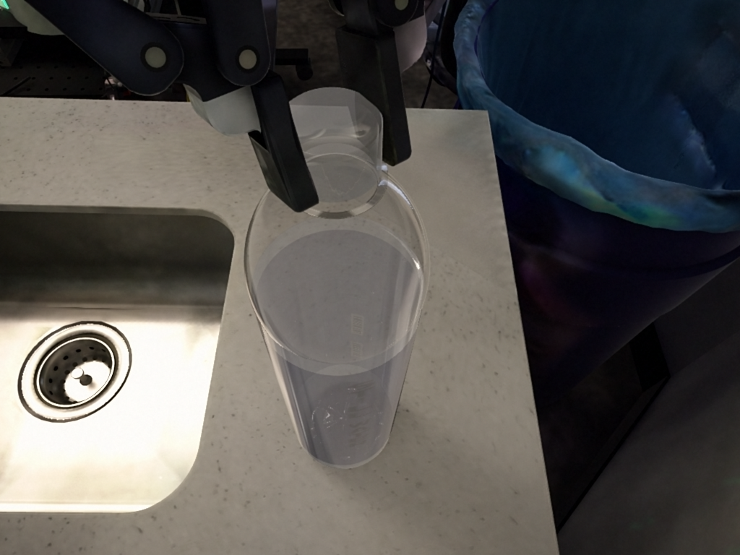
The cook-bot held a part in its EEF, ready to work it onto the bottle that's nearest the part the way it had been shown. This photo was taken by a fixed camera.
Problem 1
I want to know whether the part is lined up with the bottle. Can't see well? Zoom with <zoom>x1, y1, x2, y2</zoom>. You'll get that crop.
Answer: <zoom>240, 70, 450, 280</zoom>
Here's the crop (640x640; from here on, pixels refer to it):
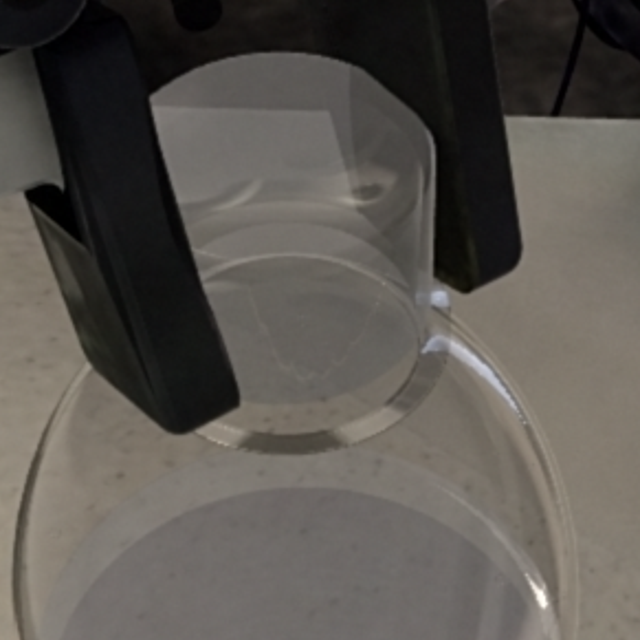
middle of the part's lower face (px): (285, 292)
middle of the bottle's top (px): (288, 313)
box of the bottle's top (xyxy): [121, 196, 451, 442]
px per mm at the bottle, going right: 9.9
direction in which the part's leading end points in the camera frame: [0.00, 0.54, 0.84]
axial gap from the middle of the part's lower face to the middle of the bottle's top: 0.9 mm
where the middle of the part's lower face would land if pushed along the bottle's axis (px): (285, 299)
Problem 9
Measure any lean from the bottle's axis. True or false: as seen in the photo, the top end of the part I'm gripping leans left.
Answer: True
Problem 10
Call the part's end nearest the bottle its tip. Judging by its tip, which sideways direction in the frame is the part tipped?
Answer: Right
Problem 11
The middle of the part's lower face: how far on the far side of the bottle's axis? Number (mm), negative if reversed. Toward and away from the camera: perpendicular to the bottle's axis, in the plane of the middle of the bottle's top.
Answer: 1.9
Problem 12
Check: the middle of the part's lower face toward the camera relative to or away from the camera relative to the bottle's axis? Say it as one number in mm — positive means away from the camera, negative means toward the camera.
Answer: 1.9
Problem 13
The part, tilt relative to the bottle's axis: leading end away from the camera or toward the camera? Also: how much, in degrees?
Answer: toward, 1°
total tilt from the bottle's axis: 2°
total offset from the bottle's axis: 1.9 mm
